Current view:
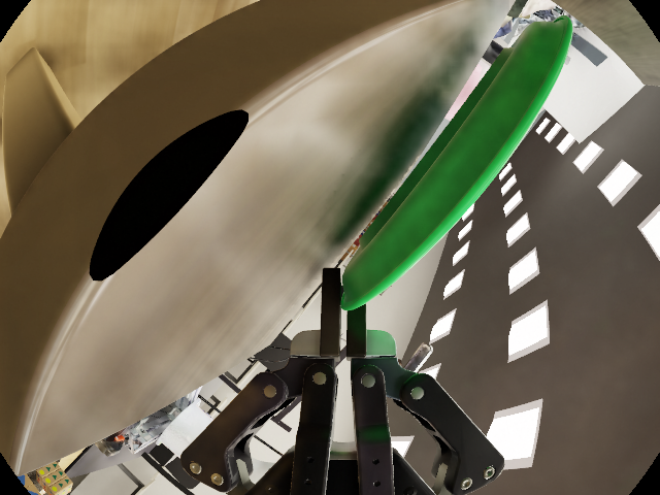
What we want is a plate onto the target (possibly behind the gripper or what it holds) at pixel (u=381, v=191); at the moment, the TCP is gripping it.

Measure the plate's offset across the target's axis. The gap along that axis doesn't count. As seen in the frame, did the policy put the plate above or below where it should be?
Above

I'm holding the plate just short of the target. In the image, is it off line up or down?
up

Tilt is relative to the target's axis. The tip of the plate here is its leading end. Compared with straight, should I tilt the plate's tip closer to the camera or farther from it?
Farther from the camera.

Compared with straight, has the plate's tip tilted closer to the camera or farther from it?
Closer to the camera.
